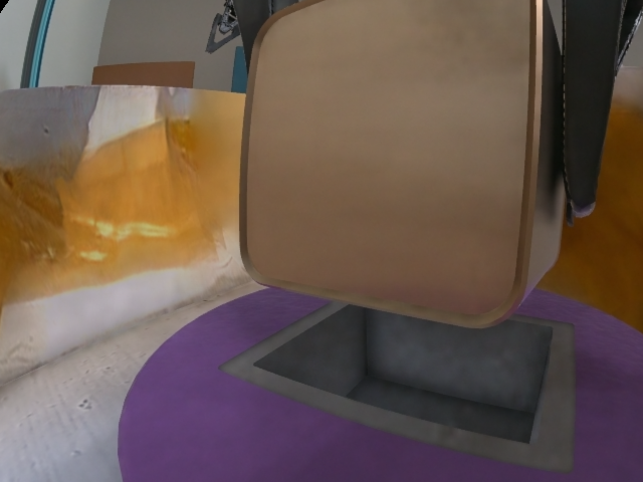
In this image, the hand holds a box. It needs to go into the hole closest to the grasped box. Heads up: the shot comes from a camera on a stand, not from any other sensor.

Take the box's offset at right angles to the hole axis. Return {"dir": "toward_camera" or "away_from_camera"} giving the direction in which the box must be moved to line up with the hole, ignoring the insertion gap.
{"dir": "toward_camera"}
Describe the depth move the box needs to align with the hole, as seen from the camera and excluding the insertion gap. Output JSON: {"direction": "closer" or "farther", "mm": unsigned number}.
{"direction": "closer", "mm": 1.2}
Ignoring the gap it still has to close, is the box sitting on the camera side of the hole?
No
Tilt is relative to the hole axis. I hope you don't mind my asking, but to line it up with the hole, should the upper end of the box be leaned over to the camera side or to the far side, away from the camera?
Camera side
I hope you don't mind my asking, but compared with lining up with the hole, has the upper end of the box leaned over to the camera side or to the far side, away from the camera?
Far side
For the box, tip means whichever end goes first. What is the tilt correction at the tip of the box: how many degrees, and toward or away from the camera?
4° away from the camera
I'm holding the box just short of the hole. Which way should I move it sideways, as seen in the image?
Right.
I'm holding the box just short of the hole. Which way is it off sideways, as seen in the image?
Left.
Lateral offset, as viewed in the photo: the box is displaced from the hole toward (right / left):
Left
